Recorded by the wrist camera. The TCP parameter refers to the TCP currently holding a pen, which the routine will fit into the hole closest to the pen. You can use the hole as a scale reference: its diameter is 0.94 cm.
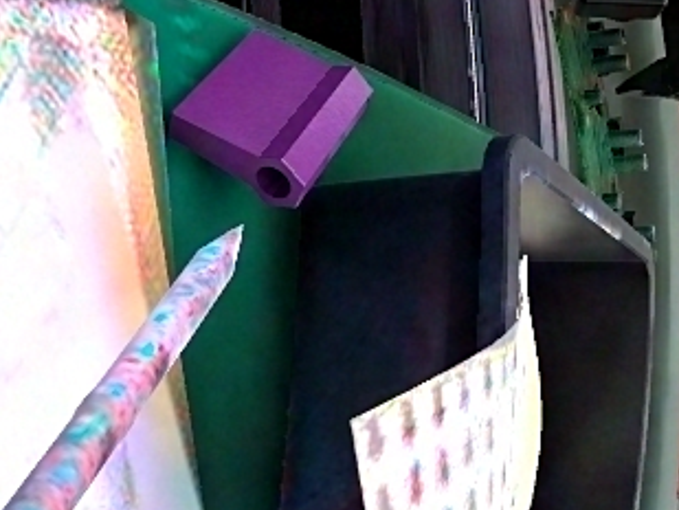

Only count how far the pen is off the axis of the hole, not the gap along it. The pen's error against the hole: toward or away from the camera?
Toward
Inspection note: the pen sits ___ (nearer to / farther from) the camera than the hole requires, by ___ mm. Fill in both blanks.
Nearer to, 6.9 mm
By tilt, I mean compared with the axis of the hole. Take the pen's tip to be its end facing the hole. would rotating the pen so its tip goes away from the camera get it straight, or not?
no
